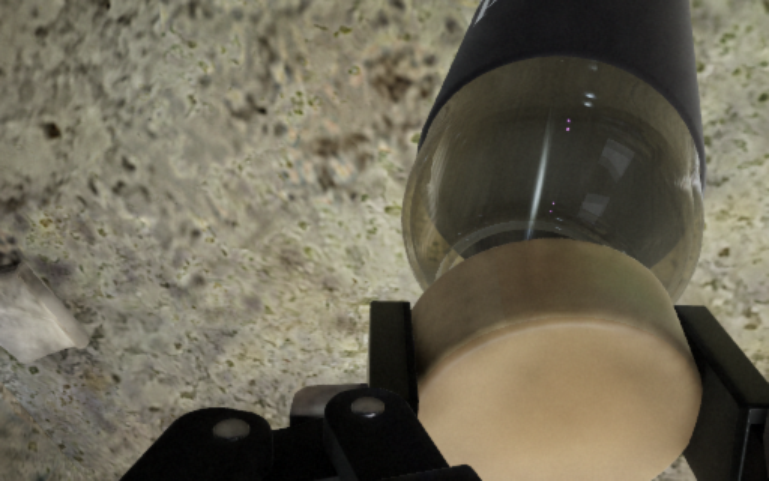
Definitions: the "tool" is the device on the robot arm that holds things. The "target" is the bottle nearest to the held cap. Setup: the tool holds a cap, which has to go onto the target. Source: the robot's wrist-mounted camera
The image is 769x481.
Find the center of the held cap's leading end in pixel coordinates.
(536, 339)
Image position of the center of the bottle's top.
(533, 307)
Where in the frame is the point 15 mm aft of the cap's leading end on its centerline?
(548, 400)
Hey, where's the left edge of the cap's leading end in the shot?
(401, 337)
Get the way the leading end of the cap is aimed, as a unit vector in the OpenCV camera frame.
[0.00, -0.61, 0.79]
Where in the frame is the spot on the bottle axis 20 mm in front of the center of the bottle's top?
(521, 373)
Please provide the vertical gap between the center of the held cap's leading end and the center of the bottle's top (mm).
13.8
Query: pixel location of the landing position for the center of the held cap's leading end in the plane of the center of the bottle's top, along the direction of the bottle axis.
(543, 295)
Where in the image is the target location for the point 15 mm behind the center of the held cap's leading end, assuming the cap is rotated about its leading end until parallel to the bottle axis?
(527, 394)
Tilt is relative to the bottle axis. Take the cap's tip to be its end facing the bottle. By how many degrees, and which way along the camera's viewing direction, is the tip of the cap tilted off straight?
3.0° toward the camera
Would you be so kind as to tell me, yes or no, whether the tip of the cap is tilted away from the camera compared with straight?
No
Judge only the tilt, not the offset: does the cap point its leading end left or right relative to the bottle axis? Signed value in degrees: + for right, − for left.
-13.9
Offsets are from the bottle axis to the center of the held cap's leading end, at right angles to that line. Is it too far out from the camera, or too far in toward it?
Too far in toward the camera, 3.3 mm.
